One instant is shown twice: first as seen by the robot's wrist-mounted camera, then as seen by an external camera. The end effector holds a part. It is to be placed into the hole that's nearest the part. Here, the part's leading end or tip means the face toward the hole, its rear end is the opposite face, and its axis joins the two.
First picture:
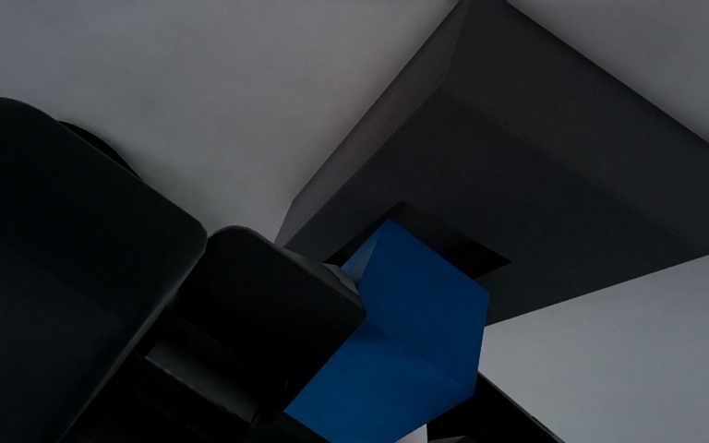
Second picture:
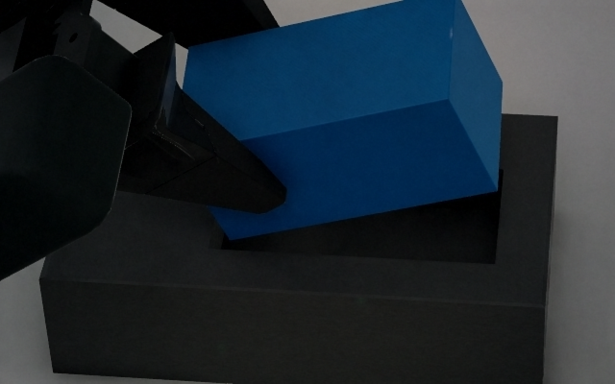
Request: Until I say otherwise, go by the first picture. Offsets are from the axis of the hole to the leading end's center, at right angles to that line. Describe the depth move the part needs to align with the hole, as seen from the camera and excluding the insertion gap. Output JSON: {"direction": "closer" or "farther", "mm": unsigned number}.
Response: {"direction": "closer", "mm": 2.0}

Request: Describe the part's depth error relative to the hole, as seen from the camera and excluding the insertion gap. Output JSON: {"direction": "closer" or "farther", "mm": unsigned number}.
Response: {"direction": "farther", "mm": 2.0}

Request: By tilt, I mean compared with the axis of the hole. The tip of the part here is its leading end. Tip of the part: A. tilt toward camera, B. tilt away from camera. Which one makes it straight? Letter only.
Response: A

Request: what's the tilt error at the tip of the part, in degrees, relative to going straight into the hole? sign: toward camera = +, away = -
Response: -21.6°

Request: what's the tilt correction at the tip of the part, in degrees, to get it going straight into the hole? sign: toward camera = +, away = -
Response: +21.6°

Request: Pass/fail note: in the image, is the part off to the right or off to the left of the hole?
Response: Off to the left

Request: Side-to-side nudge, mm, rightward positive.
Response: 3.3 mm

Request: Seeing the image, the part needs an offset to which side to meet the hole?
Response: The right
